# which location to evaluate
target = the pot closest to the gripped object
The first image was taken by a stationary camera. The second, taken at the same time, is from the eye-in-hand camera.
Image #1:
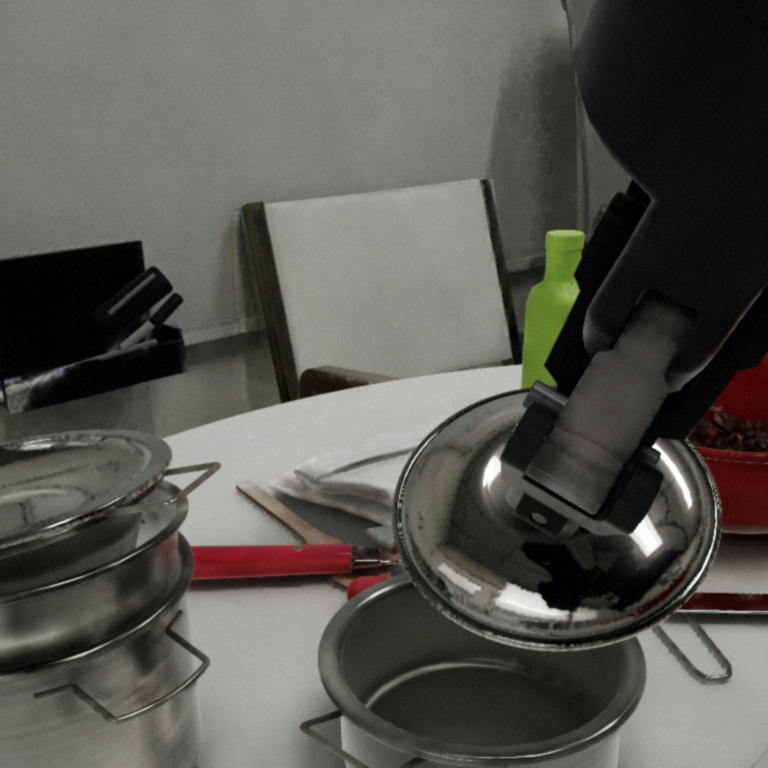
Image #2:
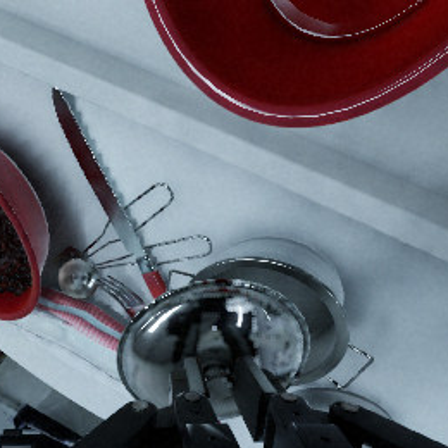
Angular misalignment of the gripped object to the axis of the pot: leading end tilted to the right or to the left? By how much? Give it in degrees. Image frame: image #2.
left, 25°
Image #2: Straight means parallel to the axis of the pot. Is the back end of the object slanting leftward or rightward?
It slants rightward.
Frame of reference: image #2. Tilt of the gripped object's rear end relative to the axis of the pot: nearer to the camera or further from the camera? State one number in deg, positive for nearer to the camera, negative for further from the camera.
11
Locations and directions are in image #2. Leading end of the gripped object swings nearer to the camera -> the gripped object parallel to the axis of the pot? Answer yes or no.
yes
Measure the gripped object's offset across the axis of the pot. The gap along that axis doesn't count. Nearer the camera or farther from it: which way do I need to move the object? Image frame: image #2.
Farther from it.
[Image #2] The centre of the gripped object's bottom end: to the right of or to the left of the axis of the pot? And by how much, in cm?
left, 1.6 cm
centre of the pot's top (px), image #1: (479, 644)
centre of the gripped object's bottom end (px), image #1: (550, 505)
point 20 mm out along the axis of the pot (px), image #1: (479, 588)
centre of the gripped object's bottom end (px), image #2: (211, 360)
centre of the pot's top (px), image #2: (255, 331)
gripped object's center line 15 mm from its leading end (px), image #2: (215, 382)
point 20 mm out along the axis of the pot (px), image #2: (246, 354)
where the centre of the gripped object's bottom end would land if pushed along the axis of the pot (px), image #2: (237, 305)
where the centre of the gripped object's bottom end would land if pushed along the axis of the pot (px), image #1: (545, 638)
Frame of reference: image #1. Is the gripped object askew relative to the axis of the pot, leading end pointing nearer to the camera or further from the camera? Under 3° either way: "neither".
further
